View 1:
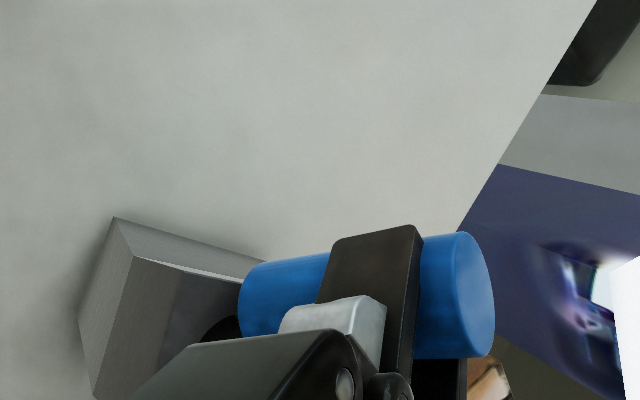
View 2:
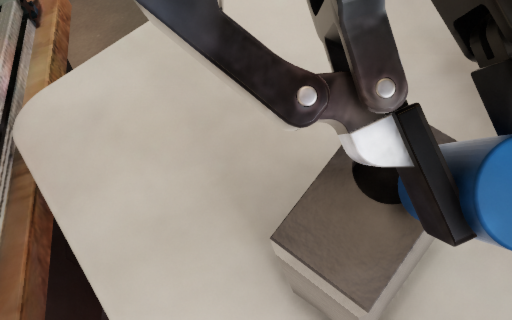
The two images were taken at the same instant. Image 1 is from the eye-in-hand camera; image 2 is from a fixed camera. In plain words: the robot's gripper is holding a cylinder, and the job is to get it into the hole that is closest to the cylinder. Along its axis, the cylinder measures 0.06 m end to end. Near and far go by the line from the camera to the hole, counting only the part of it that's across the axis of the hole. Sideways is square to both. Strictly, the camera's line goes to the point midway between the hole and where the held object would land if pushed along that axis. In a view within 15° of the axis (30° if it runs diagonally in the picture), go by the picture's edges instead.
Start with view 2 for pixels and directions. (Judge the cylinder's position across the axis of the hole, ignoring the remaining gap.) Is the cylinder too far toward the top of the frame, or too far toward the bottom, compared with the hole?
Too far toward the bottom
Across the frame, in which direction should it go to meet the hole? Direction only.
left
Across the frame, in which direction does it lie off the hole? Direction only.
right
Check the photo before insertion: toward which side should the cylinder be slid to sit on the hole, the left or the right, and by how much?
The left, 13.7 mm
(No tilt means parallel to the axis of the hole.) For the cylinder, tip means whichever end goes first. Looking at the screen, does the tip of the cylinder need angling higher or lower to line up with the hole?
Lower
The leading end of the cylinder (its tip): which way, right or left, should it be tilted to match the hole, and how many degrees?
Right, 5°
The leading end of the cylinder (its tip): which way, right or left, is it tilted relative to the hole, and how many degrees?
Left, 5°
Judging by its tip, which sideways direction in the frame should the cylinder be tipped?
Right
